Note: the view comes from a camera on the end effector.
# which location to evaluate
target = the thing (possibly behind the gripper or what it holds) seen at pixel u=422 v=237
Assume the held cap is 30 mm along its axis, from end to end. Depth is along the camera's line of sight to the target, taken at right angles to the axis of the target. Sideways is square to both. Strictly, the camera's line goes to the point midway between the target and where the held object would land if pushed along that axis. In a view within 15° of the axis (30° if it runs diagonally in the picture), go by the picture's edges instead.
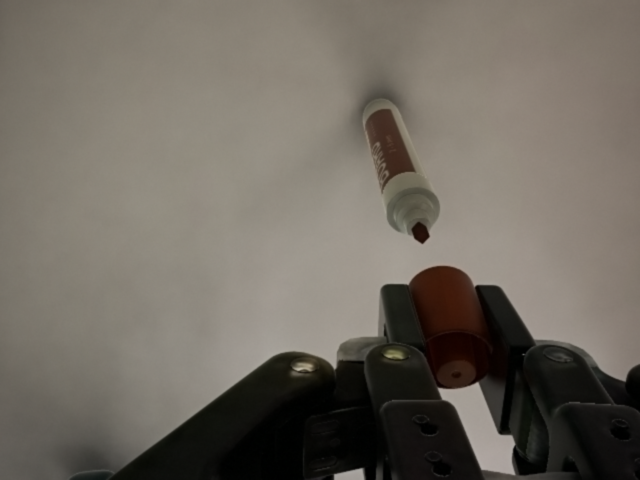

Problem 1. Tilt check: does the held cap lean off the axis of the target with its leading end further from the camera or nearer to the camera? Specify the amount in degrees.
1.5° nearer
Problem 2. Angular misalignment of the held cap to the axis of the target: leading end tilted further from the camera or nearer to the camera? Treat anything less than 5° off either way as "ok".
ok
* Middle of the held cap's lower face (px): [439, 292]
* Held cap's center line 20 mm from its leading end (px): [450, 343]
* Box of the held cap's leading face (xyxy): [405, 265, 474, 318]
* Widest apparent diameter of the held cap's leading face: 69 px
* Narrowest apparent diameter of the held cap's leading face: 53 px
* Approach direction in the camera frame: [-0.03, -0.50, 0.86]
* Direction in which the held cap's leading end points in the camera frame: [0.03, -0.55, 0.83]
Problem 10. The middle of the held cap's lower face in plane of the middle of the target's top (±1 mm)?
No
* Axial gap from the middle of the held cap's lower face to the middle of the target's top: 26.5 mm
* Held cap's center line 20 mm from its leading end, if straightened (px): [456, 340]
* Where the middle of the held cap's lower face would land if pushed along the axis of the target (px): [422, 242]
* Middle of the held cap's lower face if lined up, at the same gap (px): [439, 287]
